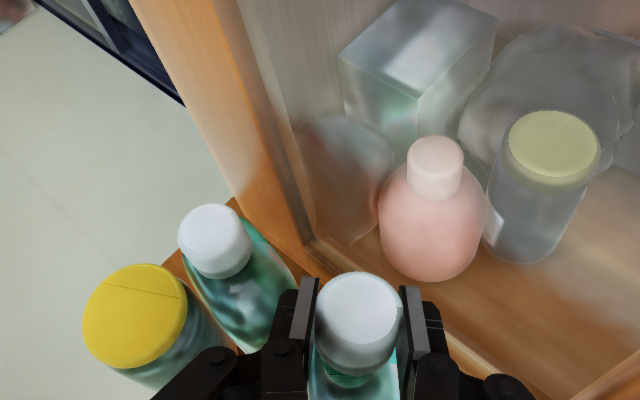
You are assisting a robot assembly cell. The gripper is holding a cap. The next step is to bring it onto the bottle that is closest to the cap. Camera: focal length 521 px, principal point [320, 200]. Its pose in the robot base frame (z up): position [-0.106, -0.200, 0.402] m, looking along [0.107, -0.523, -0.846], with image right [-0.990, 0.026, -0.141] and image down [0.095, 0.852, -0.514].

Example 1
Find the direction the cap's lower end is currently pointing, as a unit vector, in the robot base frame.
[0.16, 0.07, -0.98]
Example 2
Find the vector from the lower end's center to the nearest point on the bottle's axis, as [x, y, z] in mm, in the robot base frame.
[5.1, 0.4, 0.0]
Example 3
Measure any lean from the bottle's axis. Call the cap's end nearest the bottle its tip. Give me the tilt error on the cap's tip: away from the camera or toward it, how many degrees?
Toward the camera, 2°
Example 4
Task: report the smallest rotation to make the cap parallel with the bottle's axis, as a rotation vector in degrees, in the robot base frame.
[-4, 9, 0]
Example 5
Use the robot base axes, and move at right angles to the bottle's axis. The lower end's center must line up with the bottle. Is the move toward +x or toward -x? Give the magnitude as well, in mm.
5 mm +x
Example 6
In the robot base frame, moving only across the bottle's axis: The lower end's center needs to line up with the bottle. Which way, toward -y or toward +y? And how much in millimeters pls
0 mm
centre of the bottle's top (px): [345, 346]
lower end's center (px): [354, 334]
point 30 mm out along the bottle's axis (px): [336, 323]
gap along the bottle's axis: 14 mm
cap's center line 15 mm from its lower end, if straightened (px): [351, 321]
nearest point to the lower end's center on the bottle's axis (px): [341, 336]
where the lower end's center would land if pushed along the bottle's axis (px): [357, 344]
